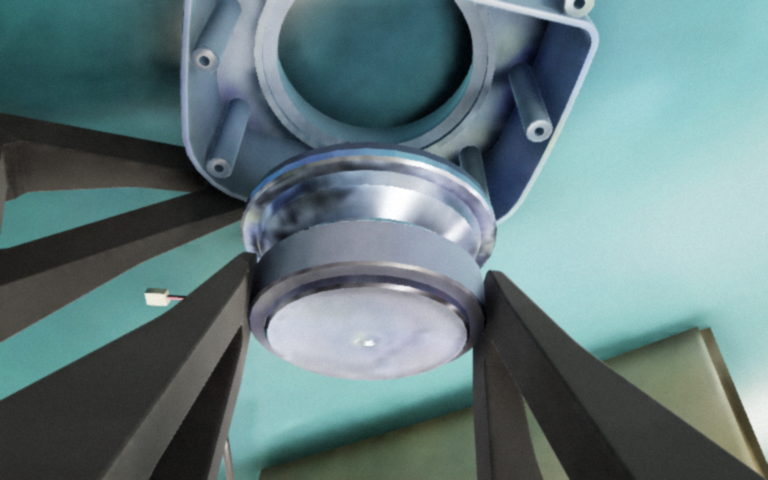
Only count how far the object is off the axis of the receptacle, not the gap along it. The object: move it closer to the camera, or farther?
Closer

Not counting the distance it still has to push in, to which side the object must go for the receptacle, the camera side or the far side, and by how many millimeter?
To the camera side, 18 mm.

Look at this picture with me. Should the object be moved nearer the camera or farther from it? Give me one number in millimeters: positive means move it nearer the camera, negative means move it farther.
+18 mm

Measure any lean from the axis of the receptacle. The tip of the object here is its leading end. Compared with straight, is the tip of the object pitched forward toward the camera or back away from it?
The tip is pitched forward toward the camera.

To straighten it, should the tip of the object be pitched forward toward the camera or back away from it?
The tip should be pitched back away from the camera.

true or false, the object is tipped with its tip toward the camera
true
